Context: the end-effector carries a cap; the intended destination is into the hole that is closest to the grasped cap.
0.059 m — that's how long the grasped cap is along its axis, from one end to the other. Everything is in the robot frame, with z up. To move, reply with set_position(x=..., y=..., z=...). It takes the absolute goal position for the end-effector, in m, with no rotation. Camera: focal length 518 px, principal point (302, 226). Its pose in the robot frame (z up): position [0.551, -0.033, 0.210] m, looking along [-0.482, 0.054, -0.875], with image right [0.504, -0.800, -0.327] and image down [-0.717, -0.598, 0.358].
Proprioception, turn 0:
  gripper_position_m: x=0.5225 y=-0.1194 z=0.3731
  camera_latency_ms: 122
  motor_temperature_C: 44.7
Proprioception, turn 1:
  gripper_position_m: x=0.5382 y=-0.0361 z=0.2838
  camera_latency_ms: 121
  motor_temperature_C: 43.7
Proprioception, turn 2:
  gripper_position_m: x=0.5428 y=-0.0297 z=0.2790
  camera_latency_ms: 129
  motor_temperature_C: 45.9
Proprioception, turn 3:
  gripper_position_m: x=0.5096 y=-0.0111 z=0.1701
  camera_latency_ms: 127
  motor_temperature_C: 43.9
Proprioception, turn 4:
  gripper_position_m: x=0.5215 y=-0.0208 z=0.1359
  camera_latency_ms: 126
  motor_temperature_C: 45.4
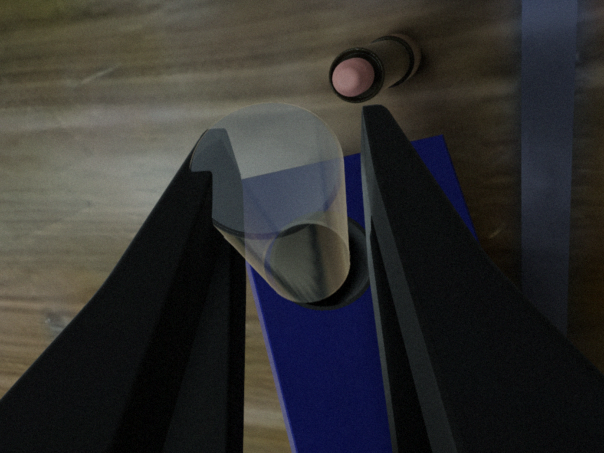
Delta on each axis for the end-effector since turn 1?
x=-0.0167 y=0.0153 z=-0.1479
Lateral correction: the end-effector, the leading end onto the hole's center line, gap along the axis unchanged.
set_position(x=0.5251, y=-0.0239, z=0.1326)
